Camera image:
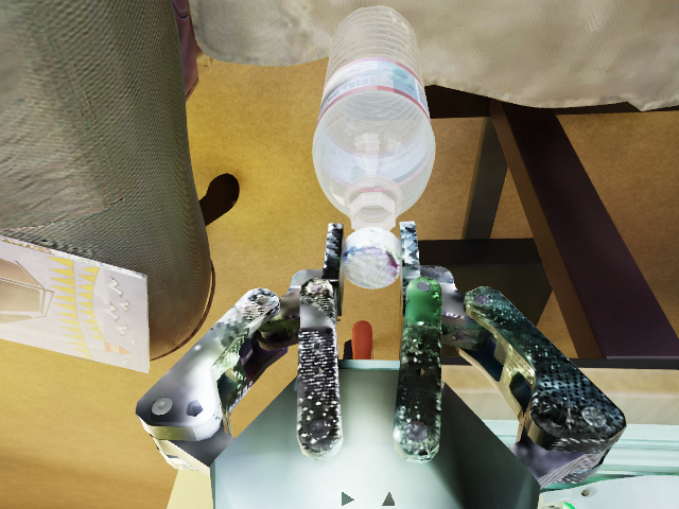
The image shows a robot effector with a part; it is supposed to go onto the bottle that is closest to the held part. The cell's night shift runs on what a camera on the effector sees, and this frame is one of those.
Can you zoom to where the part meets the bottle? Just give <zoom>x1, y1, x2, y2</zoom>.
<zoom>320, 170, 450, 300</zoom>
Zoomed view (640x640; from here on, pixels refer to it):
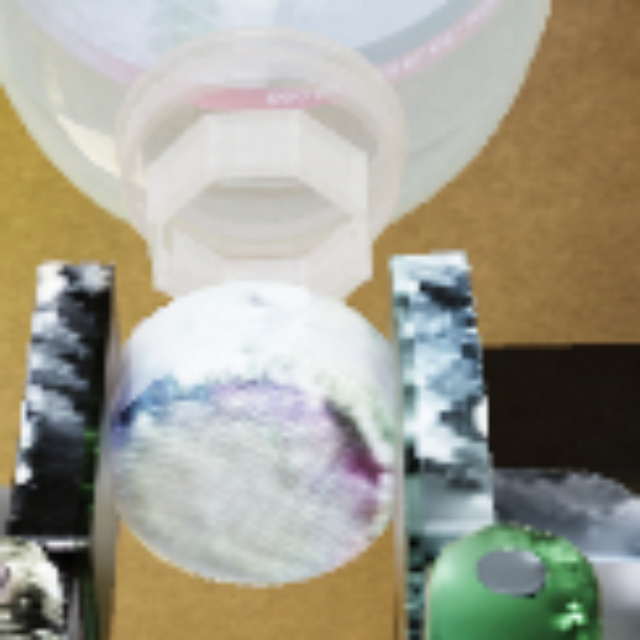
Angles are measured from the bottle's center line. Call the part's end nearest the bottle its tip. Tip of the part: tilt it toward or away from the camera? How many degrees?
Toward, 10°
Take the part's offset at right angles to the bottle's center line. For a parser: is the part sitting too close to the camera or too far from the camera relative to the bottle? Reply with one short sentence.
It is too far from the camera.
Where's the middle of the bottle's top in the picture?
(259, 248)
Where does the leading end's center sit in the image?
(256, 404)
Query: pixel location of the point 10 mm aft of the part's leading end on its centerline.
(254, 474)
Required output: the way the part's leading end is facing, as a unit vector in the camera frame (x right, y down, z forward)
[0.07, -0.60, 0.79]
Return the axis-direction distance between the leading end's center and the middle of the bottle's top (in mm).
14
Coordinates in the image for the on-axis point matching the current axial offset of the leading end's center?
(259, 357)
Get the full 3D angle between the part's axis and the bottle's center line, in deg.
10
